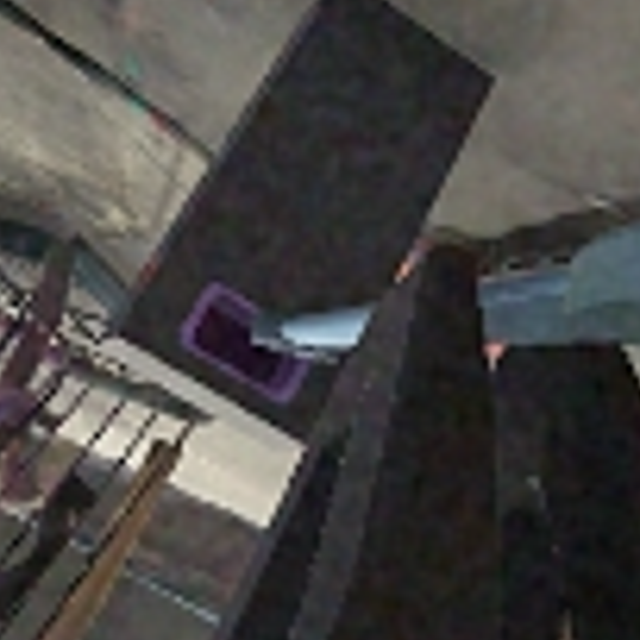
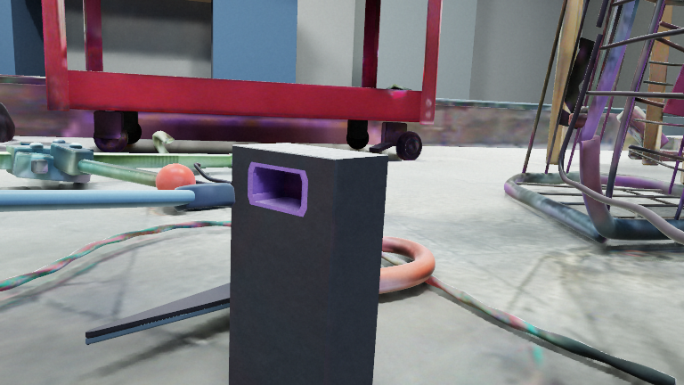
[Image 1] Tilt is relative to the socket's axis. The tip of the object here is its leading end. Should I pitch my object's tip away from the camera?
No.

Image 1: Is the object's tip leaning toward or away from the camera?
It's leaning away from the camera.

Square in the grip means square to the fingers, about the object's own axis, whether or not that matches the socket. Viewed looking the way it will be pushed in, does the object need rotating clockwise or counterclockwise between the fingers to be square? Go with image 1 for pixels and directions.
clockwise

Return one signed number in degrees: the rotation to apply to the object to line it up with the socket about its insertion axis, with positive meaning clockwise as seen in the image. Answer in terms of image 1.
16.0

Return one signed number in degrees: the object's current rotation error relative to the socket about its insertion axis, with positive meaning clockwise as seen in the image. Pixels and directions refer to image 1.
-16.0

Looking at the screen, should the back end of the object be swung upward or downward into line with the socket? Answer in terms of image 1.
upward

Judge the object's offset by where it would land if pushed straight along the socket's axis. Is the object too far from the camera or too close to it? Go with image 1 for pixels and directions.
Too far from the camera, by 1.9 mm.

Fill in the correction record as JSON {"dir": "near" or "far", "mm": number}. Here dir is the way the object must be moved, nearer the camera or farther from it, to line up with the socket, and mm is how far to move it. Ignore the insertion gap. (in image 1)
{"dir": "near", "mm": 1.9}

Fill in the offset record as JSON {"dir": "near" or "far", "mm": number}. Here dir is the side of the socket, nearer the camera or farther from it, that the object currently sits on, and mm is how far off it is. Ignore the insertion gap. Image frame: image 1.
{"dir": "far", "mm": 1.9}
